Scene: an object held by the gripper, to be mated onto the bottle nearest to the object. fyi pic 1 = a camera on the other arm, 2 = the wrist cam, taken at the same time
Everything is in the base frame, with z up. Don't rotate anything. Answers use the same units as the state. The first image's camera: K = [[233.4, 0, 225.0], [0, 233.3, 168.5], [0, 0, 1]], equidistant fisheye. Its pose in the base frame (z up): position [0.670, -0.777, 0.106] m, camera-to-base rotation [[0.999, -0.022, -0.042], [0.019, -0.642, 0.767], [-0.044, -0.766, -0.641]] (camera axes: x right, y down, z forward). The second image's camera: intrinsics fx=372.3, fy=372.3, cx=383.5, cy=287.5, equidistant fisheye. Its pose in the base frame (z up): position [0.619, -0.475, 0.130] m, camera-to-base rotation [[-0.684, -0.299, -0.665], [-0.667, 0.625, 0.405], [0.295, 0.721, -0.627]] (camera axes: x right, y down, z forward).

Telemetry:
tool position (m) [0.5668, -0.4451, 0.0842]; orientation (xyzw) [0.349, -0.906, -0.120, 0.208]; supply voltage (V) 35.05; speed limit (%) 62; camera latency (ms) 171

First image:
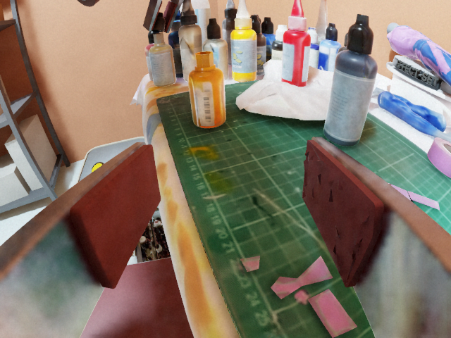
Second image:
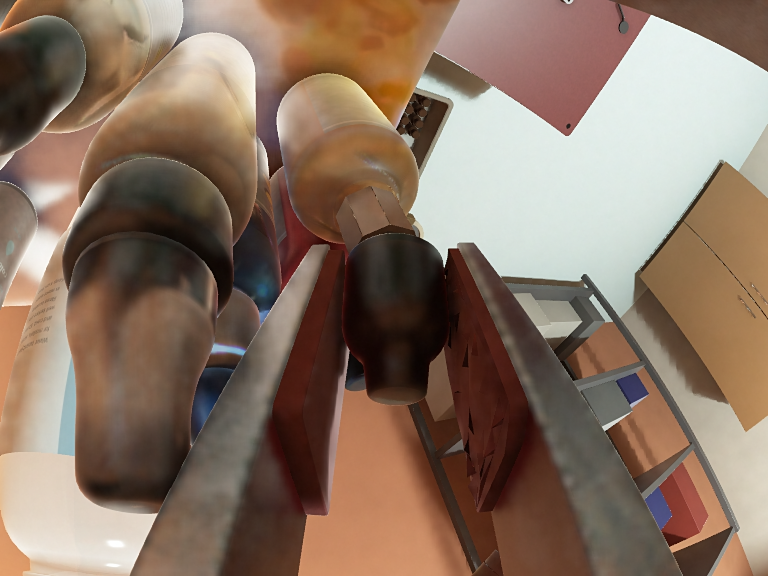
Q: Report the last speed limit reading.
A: 62%

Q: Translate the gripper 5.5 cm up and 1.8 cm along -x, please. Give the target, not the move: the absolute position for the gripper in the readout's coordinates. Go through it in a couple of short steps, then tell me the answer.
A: Now at [0.5668, -0.4451, 0.0842]
Move by [-0.0180, 0.0000, 0.0550]
x: 0.5668 - 0.0180 = 0.5488
y: -0.4451 + 0.0000 = -0.4451
z: 0.0842 + 0.0550 = 0.1392
=> [0.5488, -0.4451, 0.1392]
